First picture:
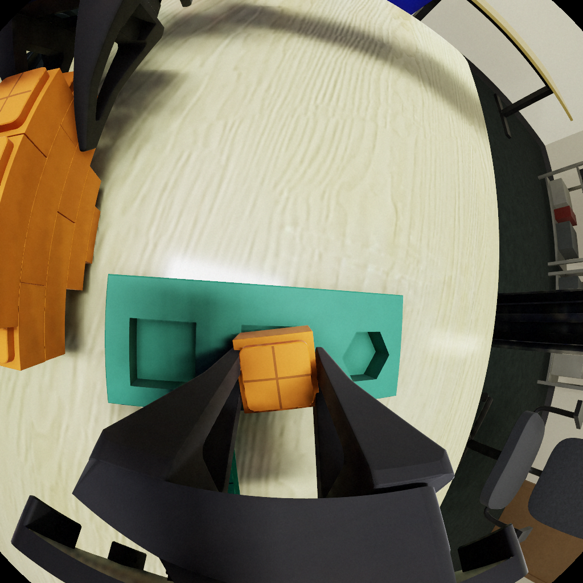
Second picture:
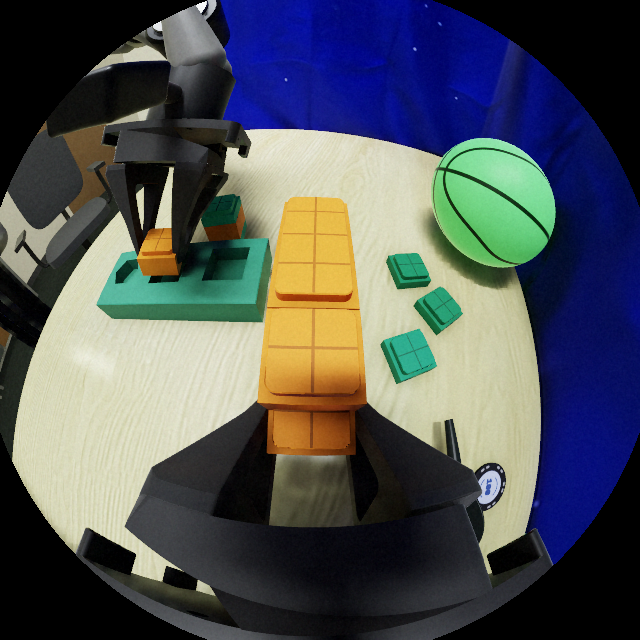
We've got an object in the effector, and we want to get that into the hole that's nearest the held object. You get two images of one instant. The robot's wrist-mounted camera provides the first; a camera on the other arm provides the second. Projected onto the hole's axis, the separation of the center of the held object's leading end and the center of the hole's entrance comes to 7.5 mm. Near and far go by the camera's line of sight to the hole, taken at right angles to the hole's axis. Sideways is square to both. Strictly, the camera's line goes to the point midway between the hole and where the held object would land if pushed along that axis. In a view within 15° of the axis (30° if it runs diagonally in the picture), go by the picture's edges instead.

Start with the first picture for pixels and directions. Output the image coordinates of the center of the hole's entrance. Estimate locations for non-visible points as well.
(273, 359)

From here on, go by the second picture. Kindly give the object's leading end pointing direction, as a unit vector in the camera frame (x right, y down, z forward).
[-0.30, 0.50, 0.81]

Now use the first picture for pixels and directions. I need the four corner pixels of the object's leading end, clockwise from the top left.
(239, 332), (308, 325), (314, 389), (249, 397)

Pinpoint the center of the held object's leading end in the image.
(277, 362)

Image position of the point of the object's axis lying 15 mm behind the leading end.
(277, 371)

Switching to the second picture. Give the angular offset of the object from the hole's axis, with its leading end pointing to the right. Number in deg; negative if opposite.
-13.2

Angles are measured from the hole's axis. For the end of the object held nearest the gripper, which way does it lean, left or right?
right

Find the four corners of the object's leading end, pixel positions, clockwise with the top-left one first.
(153, 247), (186, 247), (178, 275), (143, 275)

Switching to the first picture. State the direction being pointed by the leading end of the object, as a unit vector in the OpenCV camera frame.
[-0.03, 0.00, 1.00]

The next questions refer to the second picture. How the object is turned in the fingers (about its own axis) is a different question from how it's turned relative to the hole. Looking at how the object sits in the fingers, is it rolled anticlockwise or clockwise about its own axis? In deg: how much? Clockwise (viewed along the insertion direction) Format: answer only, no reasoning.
9.9° anticlockwise

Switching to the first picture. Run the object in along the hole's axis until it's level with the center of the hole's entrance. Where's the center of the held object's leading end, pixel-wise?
(274, 359)

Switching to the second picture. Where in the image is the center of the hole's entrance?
(169, 266)

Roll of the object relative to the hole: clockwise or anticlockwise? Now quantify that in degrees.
9.9° anticlockwise

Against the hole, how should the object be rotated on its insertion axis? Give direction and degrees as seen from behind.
Clockwise 9.9°

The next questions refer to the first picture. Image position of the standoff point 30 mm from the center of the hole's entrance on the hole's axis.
(291, 373)

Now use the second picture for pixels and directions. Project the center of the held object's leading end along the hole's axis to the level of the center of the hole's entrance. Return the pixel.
(168, 266)

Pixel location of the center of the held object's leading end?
(165, 260)

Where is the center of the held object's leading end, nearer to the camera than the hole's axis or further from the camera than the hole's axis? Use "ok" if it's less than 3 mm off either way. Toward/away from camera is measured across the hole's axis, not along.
ok

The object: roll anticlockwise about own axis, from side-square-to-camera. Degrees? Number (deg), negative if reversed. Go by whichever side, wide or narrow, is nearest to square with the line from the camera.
-25.0

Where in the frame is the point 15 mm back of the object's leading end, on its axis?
(161, 247)

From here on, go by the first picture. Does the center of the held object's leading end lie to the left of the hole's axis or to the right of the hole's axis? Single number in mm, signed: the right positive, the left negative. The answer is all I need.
0.3

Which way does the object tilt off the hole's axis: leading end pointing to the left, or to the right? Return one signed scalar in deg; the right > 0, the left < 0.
15.6

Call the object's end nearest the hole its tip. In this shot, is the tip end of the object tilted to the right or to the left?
It's tilted to the right.
